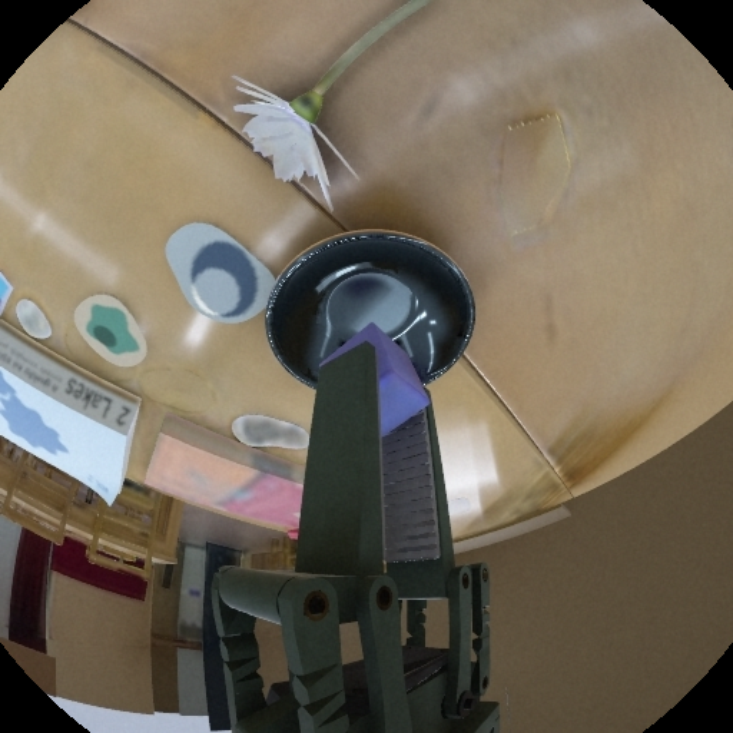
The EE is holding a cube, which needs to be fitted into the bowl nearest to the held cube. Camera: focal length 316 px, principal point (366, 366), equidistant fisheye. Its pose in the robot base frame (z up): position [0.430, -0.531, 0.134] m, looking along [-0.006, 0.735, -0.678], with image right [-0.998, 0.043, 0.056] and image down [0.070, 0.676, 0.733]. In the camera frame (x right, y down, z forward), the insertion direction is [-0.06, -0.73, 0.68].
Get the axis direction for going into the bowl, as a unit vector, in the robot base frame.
[0.00, 0.00, -1.00]
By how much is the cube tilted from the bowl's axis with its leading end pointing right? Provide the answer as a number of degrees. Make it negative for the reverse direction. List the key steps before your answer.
Leading end at (364, 359)
20 mm back along its center line: (376, 393)
If it were straight, that would be at (367, 396)
The difference has a component of 8.7 px right
At about 2.56 px/mm, that's 8.7 / 2.56 = 3.4 mm
Its tail end leans asin(3.4 / 20) = 10° that way, so its leading end points left
Final answer: -10
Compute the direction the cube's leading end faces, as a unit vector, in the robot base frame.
[0.17, 0.06, -0.98]
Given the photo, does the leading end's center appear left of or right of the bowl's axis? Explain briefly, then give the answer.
Leading end at (364, 359), bowl at (372, 335)
Gap along the axis ≈ 13.9 mm
Pushed straight in, it lands at (363, 337)
Its miss has a component of 9.3 px left
Scale that way ≈ 2.16 px/mm
Offset = 9.3 / 2.16 = 4.3 mm
Final answer: Left
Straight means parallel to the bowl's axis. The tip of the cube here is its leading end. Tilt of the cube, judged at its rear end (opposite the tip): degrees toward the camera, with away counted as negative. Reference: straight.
3°
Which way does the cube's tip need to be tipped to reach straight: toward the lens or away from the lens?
Toward the lens, by 3°.
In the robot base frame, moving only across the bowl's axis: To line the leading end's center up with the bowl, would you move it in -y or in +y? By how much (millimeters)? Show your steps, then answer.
Move right ≈ 4.3 mm, along [-1.00, -0.03, 0.00]
Move away from the camera ≈ -1.0 mm, along [-0.03, 1.00, 0.00]
y: 4.3 × -0.03 + -1.0 × 1.0 = -1.1 mm
Final answer: -y, 1.1 mm
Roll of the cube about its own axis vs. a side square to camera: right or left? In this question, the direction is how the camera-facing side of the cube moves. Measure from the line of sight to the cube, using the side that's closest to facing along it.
Left
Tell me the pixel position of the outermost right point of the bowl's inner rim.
(471, 327)
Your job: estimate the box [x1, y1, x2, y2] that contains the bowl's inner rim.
[271, 241, 469, 397]
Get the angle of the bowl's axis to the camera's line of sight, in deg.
42°
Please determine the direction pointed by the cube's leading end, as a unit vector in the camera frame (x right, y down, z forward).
[-0.22, -0.67, 0.71]
